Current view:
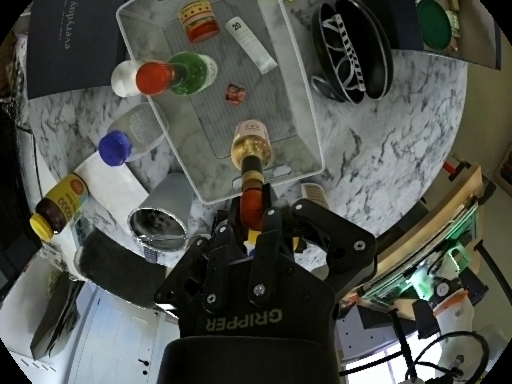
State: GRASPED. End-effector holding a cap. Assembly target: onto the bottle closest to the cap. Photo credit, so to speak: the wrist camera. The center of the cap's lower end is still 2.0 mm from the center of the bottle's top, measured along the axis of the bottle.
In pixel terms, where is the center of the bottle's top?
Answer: [253, 196]
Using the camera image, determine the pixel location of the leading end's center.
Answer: [254, 200]
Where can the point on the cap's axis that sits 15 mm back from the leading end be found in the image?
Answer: [253, 212]
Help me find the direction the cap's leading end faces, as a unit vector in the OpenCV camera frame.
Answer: [0.01, -0.59, 0.81]
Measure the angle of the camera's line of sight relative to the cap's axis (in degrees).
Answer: 38.8
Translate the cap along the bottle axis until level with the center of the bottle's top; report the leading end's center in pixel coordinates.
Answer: [254, 199]
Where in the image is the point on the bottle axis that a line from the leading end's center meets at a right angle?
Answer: [253, 197]
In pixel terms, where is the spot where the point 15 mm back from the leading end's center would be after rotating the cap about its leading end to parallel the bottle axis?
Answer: [254, 212]
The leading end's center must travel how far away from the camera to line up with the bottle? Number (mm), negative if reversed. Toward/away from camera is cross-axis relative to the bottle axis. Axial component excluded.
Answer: -2.9
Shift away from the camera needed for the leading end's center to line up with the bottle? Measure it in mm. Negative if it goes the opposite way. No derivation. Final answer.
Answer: -2.9
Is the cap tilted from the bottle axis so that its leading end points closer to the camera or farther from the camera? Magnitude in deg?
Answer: 1.9° closer
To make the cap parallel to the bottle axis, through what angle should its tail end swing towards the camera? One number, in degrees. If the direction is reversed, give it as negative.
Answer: +1.9
